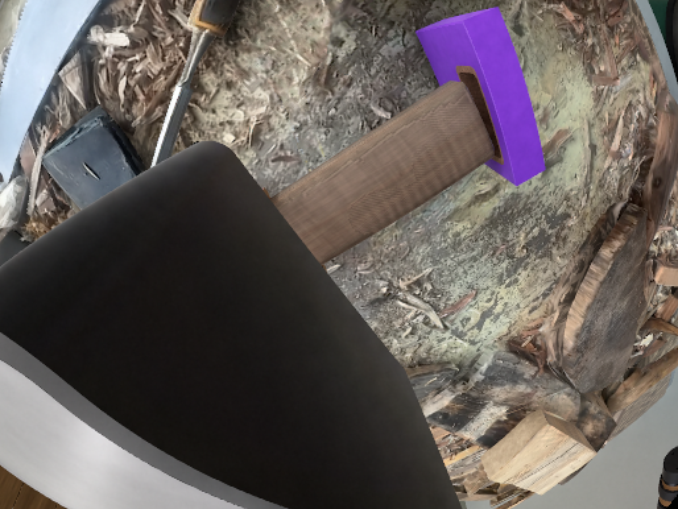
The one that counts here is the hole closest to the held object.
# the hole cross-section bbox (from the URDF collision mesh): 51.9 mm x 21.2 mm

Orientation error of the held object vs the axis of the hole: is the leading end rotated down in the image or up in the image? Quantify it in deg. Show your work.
Leading end at (475, 116)
50 mm back along its center line: (403, 164)
If it were straight, that would be at (398, 155)
The difference has a component of 10.0 px down in the image
At about 1.87 px/mm, that's 10.0 / 1.87 = 5.3 mm
Its rear end leans asin(5.3 / 50) = 6° that way, so its leading end points up in the image
So: up, 6°

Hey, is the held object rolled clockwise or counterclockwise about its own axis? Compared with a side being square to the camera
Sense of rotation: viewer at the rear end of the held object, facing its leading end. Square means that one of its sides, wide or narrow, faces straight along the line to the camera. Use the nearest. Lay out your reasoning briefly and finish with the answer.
Across its leading end, its midline runs from (458, 79) to (490, 151)
Square to the camera, that would run from (452, 82) to (498, 153)
So it's rolled about 25° clockwise
So: clockwise

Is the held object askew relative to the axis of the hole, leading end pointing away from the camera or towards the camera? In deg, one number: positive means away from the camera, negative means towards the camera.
0

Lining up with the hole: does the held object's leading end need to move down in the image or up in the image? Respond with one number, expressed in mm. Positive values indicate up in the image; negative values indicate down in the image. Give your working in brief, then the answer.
Leading end at (475, 116), hole at (481, 115)
Gap along the axis ≈ 4.4 mm
Pushed straight in, it lands at (482, 113)
Its miss has a component of 0.9 px up in the image
Scale that way ≈ 1.8 px/mm
Offset = 0.9 / 1.8 = 0.5 mm
So: -0.5

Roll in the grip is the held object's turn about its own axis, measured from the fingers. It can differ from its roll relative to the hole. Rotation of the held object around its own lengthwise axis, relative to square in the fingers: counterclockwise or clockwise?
clockwise

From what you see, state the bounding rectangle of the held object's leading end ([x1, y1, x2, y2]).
[451, 78, 497, 155]

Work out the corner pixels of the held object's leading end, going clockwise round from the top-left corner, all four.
(451, 78), (466, 81), (497, 155), (483, 147)

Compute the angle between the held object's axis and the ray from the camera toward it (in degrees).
68°

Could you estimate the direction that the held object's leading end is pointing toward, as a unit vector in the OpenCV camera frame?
[0.82, -0.53, -0.22]

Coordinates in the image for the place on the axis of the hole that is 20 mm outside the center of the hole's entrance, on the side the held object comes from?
(452, 129)
